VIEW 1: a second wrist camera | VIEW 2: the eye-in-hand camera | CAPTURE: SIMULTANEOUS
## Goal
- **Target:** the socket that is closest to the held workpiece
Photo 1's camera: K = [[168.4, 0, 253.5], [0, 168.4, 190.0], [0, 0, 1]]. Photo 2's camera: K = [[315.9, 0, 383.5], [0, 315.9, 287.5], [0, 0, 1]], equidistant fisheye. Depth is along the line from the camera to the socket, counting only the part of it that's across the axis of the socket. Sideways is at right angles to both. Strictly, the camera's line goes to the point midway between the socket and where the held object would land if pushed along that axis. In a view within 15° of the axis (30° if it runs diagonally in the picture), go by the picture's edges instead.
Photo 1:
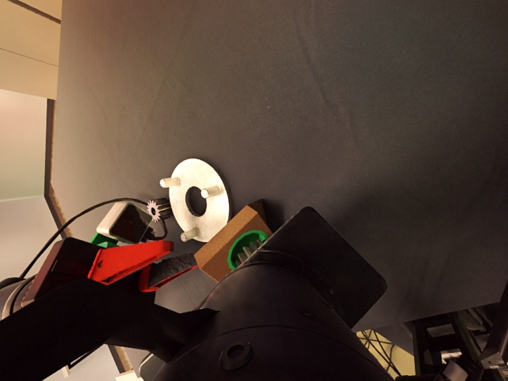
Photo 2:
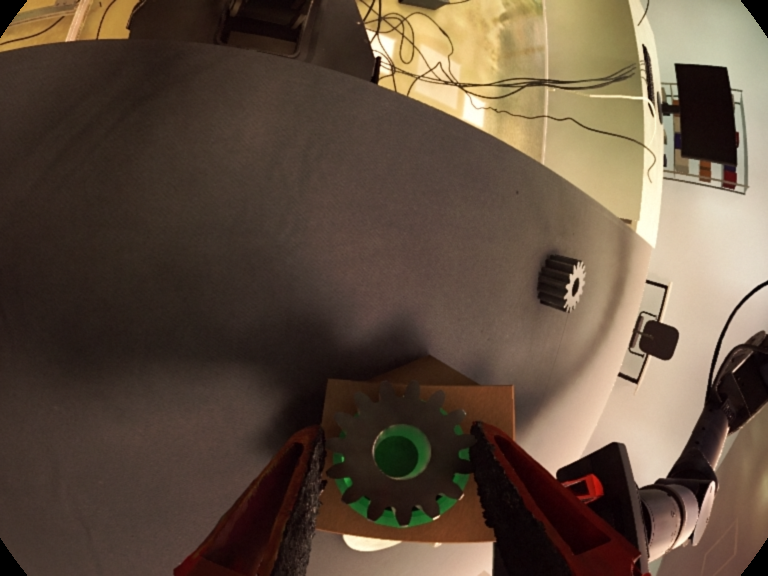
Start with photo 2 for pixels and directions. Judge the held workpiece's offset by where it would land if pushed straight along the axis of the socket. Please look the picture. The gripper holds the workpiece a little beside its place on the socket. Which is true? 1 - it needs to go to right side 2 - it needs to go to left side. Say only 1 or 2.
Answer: 1

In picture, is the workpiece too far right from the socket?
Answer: No

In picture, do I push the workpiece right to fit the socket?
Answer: Yes

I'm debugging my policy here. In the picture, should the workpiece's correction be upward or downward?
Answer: Downward

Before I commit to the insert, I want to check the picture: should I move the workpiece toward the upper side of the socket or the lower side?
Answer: Move it toward the lower side in the picture.

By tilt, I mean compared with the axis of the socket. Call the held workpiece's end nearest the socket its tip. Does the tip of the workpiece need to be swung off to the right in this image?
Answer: Yes.

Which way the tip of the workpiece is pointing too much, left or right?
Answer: It points too much to the left.

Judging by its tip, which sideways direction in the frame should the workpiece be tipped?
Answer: Right

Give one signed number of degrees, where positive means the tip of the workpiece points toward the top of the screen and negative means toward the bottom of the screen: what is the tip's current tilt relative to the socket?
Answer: -2
